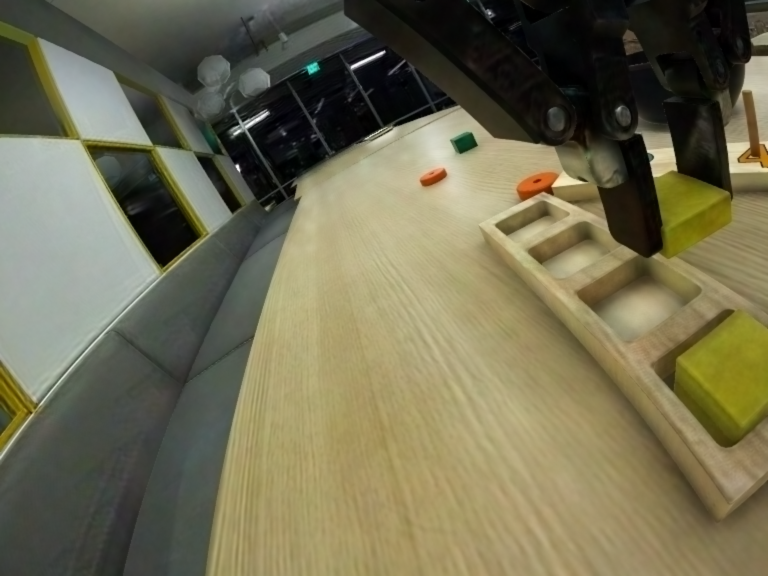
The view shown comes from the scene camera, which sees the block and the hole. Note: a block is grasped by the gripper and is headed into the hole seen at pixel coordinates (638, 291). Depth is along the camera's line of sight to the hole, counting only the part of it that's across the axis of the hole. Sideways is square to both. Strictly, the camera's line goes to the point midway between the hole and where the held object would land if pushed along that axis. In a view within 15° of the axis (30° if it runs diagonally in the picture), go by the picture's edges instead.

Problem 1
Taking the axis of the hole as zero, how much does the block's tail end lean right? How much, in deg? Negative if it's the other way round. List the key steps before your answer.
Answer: Bottom at [673, 223]
10 mm back along its center line: [669, 197]
If it were straight, that would be at [670, 196]
The difference has a component of 0.3 px left
At about 2.76 px/mm, that's 0.3 / 2.76 = 0.1 mm
Its tail end leans asin(0.1 / 10) = 1° that way, so its bottom points right
So: -1
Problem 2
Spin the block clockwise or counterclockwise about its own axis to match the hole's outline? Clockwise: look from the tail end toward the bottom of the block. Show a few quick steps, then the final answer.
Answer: Across its bottom, its midline runs from [640, 241] to [703, 207]
Matched to the hole, that would run from [643, 243] to [700, 205]
So it's rolled about 6° clockwise
So: counterclockwise
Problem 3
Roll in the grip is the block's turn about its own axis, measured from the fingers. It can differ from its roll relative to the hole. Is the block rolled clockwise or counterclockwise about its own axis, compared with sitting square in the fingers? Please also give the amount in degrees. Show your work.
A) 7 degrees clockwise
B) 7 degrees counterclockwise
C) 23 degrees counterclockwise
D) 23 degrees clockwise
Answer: Across its bottom, its midline runs from [640, 241] to [703, 207]
Square in the fingers, that would run from [643, 243] to [700, 205]
So it's rolled about 7° clockwise
So: A
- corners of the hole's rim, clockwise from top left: [573, 292], [643, 251], [705, 289], [627, 344]
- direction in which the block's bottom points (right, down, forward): [0.48, 0.78, 0.40]
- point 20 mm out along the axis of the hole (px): [631, 246]
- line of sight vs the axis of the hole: 52 degrees
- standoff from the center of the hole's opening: 25.3 mm
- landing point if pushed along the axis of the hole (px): [678, 283]
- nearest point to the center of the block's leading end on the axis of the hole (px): [629, 233]
